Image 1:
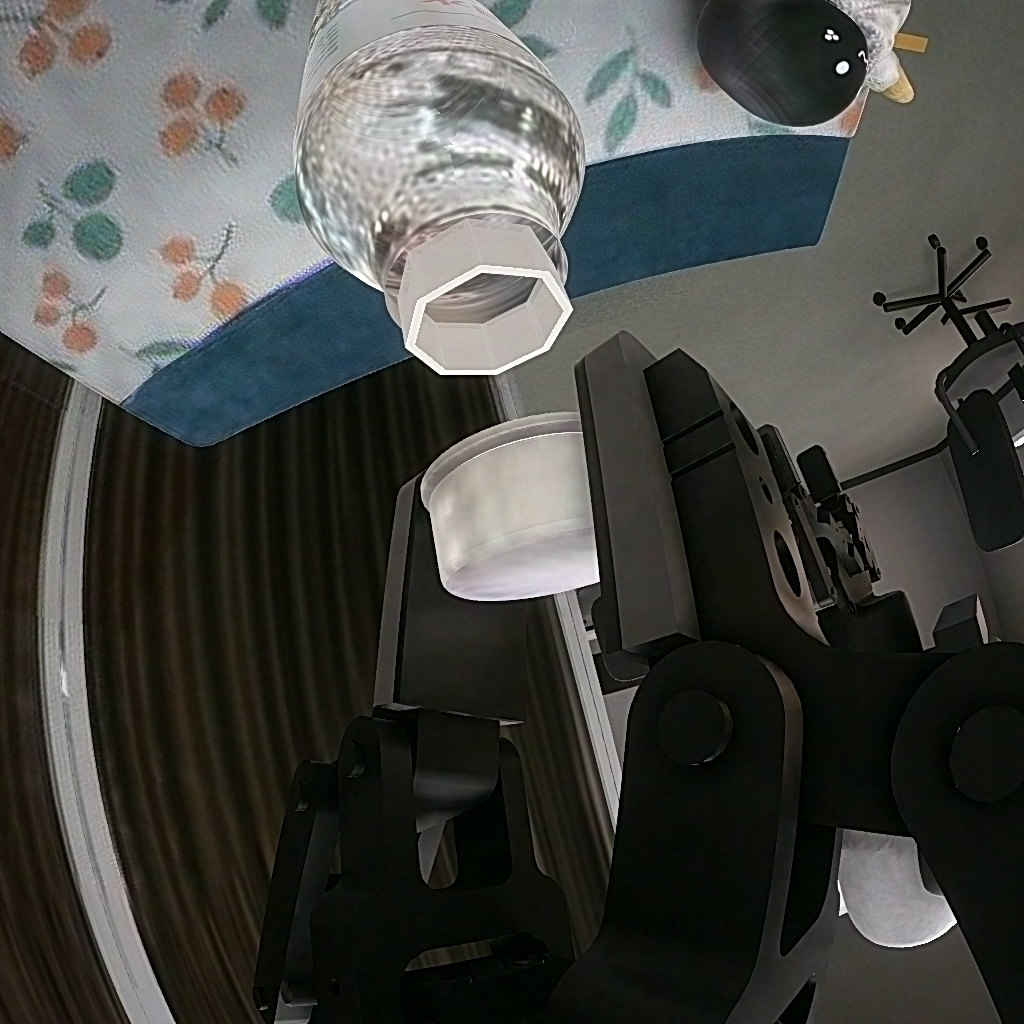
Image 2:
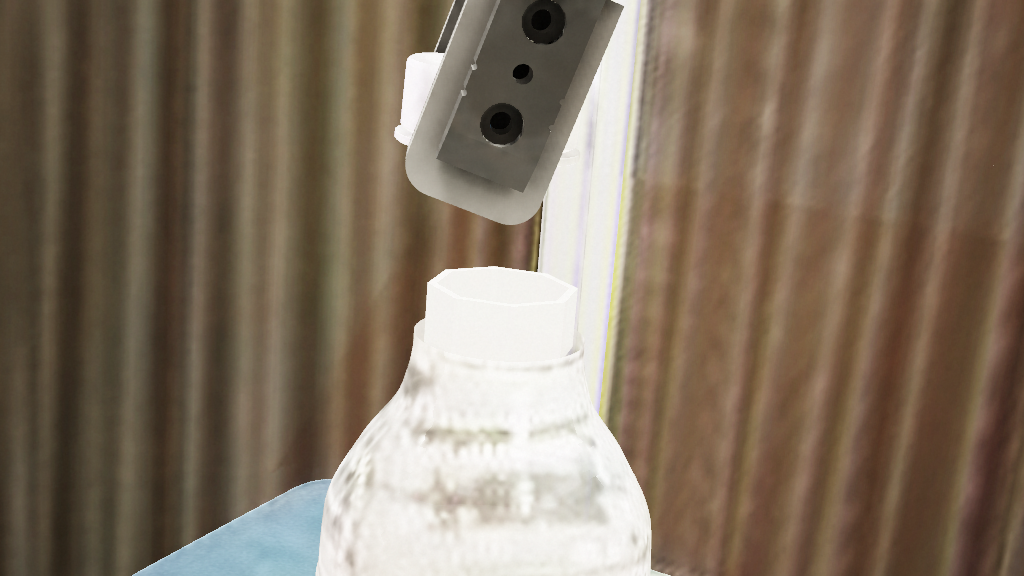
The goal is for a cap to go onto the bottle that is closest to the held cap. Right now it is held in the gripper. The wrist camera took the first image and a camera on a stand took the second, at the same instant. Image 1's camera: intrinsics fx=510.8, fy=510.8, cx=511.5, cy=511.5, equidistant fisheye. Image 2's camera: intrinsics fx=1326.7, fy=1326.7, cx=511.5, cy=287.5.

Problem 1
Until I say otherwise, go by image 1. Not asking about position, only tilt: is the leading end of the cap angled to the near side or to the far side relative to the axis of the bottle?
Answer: far side

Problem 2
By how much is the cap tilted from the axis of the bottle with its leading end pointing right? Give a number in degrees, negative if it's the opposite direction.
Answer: 3

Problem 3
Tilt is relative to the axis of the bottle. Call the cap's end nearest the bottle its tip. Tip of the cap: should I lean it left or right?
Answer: Left.

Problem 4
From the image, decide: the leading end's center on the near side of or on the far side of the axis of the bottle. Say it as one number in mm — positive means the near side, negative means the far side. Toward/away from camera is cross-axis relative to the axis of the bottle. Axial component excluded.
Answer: -5.2
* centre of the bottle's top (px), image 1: [489, 326]
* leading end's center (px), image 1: [534, 474]
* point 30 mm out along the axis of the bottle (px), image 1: [543, 510]
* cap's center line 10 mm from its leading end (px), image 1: [550, 543]
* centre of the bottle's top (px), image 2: [503, 285]
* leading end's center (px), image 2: [487, 148]
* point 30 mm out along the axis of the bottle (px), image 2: [517, 110]
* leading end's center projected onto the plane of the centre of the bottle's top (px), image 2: [477, 279]
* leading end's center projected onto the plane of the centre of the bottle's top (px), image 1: [497, 346]
